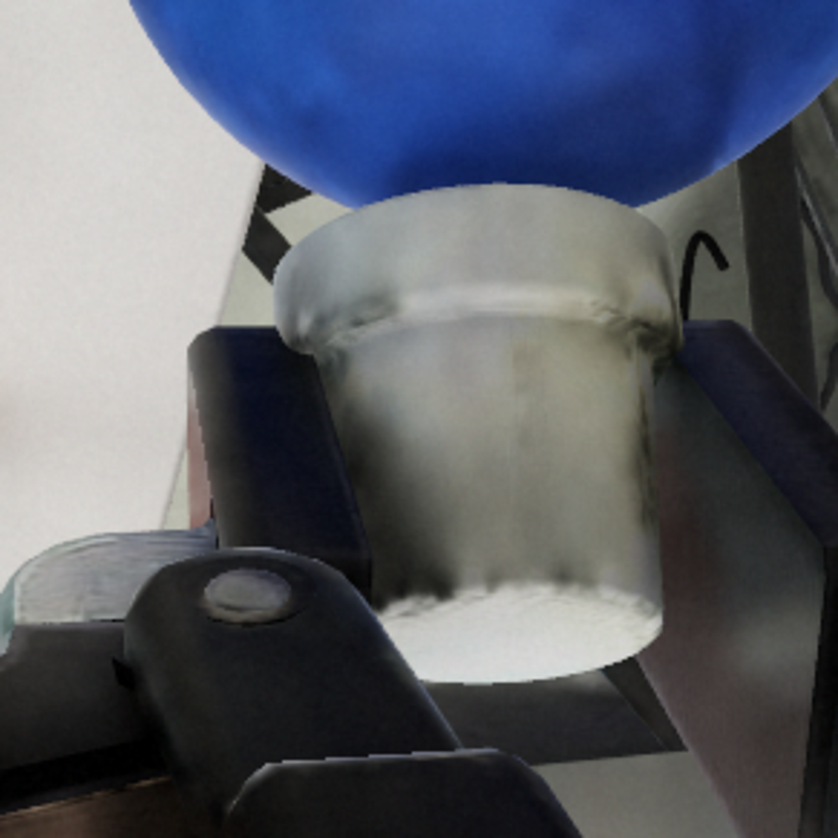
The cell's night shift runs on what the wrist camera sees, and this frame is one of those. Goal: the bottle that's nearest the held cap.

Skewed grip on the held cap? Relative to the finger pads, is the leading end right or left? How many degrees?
Right, 1°
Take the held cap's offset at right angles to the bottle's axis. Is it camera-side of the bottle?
No.
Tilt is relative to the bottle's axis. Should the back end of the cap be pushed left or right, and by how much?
Left, 2°
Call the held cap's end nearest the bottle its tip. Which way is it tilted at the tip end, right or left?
left
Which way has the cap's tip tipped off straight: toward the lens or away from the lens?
Toward the lens, by 5°.
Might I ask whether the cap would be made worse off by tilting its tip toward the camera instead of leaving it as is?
Yes
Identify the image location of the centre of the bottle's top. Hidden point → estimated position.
(554, 177)
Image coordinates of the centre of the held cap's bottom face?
(469, 272)
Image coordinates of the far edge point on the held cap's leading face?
(475, 350)
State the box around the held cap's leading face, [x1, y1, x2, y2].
[271, 180, 671, 351]
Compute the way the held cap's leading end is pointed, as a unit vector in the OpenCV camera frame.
[0.01, -0.91, 0.40]
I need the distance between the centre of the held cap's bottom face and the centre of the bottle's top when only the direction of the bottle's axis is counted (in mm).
5 mm
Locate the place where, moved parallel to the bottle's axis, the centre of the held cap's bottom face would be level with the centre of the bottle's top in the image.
(467, 209)
